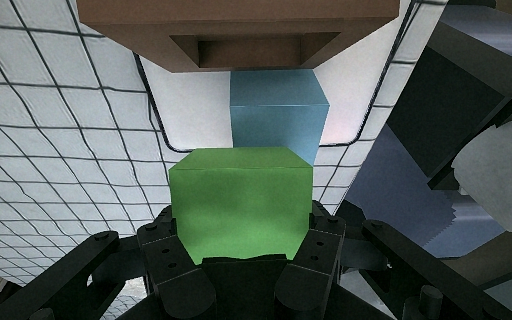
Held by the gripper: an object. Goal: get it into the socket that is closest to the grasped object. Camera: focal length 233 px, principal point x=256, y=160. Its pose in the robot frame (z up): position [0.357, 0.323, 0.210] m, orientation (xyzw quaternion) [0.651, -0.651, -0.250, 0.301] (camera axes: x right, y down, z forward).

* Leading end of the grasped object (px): x=242, y=154
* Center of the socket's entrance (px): x=252, y=54
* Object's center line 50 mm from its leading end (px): x=244, y=227
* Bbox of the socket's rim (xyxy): [167, 31, 342, 68]
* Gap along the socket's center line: 59.4 mm
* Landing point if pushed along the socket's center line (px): x=237, y=54

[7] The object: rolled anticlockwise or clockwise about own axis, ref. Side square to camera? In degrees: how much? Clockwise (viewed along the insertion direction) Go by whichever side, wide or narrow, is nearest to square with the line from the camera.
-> 0 deg

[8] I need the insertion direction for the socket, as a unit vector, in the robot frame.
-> [0.83, 0.02, -0.56]

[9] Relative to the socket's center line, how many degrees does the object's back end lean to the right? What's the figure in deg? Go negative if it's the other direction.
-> -1

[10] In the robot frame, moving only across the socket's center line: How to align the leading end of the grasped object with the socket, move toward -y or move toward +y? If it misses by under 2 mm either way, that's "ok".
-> -y

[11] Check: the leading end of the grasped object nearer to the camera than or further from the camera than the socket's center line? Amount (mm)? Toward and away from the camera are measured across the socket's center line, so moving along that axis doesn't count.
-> Unclear from this view: somewhere between 10.0 mm nearer and 0.0 mm. I'd look again from closer, or from another side.
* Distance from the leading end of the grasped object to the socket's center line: 9.3 mm
